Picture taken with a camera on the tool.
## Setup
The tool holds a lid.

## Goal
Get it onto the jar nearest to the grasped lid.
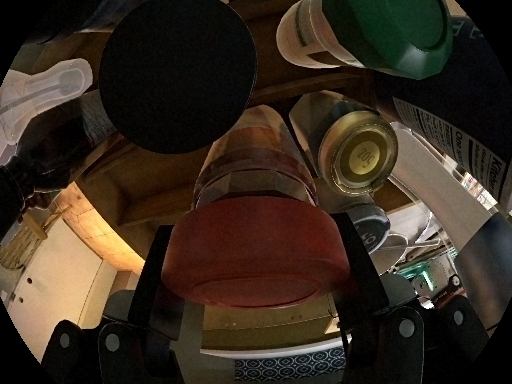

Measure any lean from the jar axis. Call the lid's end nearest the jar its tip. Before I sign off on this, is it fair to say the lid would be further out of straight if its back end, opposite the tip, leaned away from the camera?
Yes
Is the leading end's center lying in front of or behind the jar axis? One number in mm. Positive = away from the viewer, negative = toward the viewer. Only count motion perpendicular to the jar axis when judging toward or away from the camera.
-2.2
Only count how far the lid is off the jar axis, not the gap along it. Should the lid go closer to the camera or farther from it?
Farther
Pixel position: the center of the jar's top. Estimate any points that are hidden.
(256, 244)
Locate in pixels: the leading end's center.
(255, 252)
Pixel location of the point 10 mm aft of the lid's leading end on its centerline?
(256, 281)
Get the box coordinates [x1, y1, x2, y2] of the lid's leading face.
[171, 194, 337, 278]
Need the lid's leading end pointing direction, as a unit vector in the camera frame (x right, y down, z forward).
[-0.03, -0.71, 0.70]
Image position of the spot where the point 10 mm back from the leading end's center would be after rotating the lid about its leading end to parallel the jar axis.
(256, 279)
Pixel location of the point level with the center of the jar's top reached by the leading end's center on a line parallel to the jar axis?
(255, 240)
